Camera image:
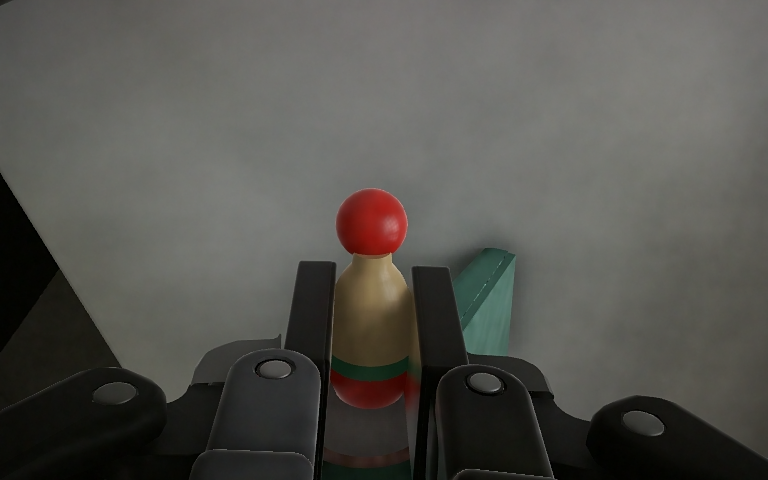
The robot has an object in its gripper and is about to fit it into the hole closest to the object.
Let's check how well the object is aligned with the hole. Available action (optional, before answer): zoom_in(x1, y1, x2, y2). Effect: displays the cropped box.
zoom_in(230, 60, 630, 460)
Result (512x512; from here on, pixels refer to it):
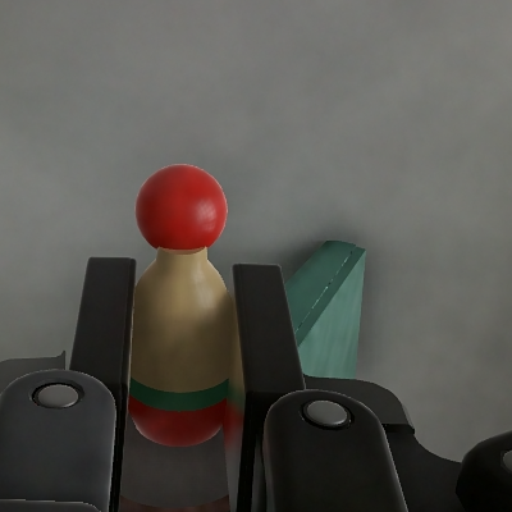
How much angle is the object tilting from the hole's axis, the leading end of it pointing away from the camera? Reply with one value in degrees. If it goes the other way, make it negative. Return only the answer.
0
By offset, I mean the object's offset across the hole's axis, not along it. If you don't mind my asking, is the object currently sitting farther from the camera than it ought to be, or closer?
farther
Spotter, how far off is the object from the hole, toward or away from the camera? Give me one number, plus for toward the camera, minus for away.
-6.1 mm
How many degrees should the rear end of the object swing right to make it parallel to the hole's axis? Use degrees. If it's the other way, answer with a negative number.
-1
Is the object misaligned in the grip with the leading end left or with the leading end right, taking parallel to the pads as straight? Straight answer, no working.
right
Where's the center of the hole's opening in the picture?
(175, 451)
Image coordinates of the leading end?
(178, 422)
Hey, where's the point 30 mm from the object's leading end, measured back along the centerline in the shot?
(182, 235)
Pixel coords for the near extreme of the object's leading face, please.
(178, 452)
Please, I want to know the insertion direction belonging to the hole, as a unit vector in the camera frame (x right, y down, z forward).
[0.00, 0.89, 0.46]
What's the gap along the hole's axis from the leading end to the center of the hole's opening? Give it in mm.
0.3 mm
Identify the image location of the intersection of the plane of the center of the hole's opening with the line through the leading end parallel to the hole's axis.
(178, 423)
